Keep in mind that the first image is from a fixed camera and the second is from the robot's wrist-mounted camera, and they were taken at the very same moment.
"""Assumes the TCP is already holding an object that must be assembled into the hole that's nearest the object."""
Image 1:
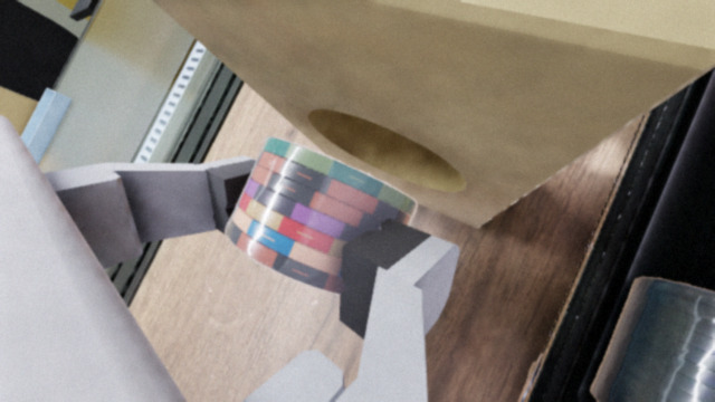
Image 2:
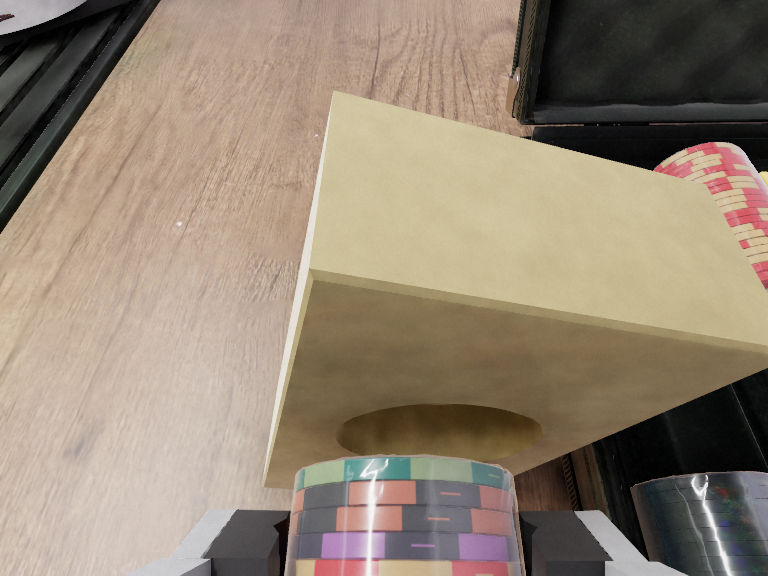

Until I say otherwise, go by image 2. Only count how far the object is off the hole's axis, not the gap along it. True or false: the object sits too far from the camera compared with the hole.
False
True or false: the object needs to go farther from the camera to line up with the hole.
True
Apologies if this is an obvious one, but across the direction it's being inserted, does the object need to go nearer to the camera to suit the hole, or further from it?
further
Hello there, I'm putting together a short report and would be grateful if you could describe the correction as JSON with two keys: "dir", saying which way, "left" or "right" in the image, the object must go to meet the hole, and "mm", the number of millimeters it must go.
{"dir": "right", "mm": 7.0}
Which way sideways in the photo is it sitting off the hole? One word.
left
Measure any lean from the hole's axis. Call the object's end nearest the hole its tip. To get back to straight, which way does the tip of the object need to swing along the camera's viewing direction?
Away from the camera
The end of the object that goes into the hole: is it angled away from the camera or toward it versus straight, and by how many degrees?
Toward the camera, 2°
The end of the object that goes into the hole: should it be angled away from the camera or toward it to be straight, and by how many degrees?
Away from the camera, 2°
